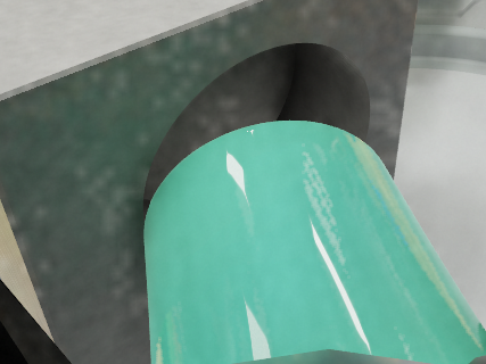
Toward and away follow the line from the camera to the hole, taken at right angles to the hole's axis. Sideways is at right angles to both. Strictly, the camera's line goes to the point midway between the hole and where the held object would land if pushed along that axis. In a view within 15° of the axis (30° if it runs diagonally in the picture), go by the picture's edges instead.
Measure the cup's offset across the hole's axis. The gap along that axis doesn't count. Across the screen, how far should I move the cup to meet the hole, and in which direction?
5.8 mm to the right
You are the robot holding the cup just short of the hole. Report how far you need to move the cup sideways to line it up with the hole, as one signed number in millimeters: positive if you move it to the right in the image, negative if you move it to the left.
+5.8 mm
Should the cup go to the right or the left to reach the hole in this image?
The right
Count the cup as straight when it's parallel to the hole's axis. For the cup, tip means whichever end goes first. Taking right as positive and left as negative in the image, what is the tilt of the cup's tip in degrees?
20°
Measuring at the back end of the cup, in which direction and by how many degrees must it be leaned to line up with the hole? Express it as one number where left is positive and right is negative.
-20°
